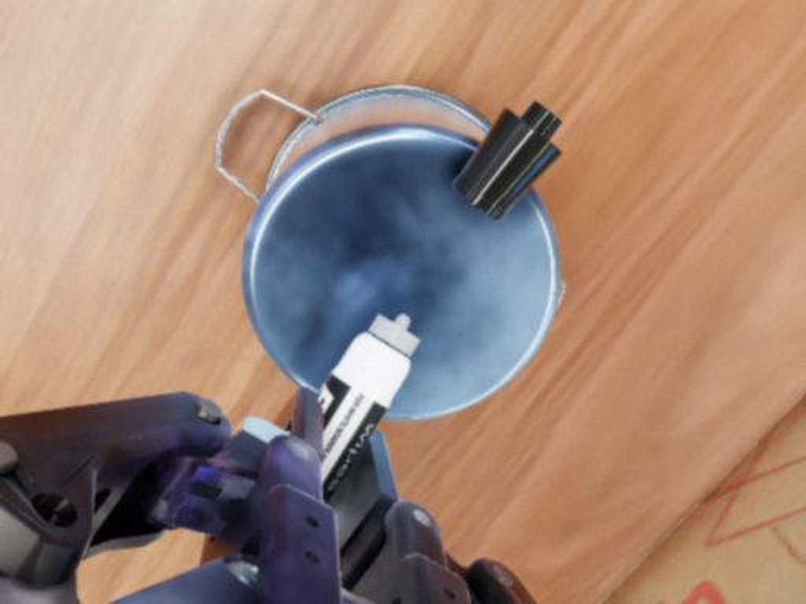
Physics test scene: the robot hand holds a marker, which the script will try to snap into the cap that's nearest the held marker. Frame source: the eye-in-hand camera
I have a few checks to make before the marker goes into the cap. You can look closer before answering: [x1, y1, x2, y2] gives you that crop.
[210, 80, 610, 480]
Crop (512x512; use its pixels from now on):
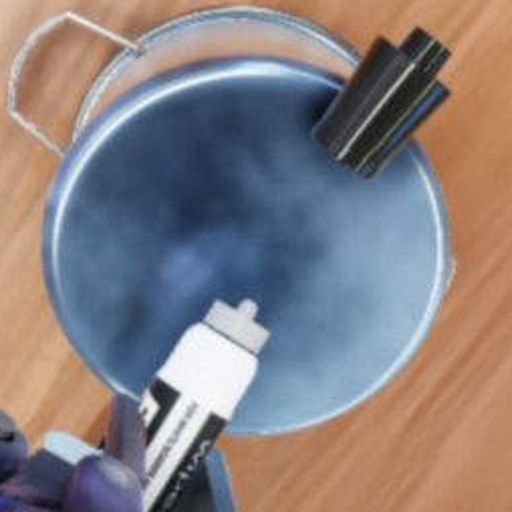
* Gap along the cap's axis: 34 mm
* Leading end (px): (252, 301)
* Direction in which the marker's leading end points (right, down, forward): [0.53, -0.84, 0.07]
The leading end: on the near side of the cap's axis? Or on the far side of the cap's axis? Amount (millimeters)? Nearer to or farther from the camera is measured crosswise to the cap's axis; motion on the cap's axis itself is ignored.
Unclear from this view: somewhere between 11 mm to the near side and 2 mm to the far side. A closer look or another angle would help.
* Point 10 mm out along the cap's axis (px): (310, 195)
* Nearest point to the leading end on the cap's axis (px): (241, 282)
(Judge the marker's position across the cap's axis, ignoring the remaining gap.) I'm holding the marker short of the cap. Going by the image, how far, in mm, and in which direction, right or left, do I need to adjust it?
4 mm, left
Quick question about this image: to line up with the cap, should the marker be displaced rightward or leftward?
It should be displaced leftward.
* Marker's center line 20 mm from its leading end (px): (200, 384)
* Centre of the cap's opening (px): (341, 156)
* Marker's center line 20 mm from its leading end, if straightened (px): (196, 371)
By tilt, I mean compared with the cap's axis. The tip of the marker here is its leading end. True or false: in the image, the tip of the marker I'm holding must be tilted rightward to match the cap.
True
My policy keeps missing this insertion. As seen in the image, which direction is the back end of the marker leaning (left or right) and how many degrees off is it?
Right, 7 degrees
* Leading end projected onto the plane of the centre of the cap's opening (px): (356, 173)
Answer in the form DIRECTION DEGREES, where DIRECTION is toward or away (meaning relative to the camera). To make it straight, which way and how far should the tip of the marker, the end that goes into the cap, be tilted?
toward 21
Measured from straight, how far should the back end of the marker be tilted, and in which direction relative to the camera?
21°, away from the camera
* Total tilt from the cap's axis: 22°
